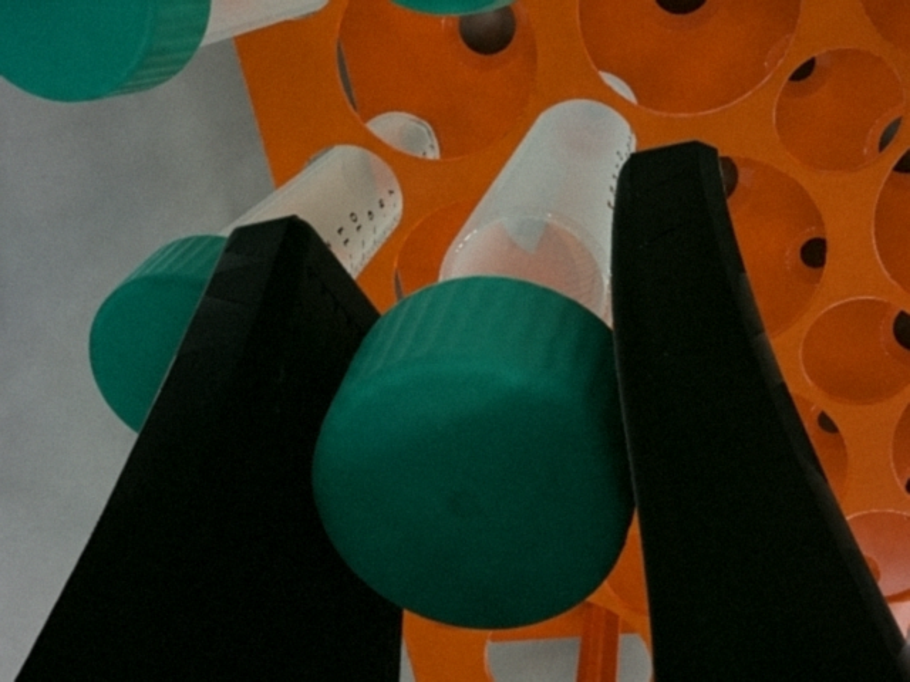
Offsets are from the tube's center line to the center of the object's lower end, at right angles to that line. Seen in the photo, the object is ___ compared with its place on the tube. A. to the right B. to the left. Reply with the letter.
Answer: A
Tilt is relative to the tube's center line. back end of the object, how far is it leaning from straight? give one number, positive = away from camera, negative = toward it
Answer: +3°
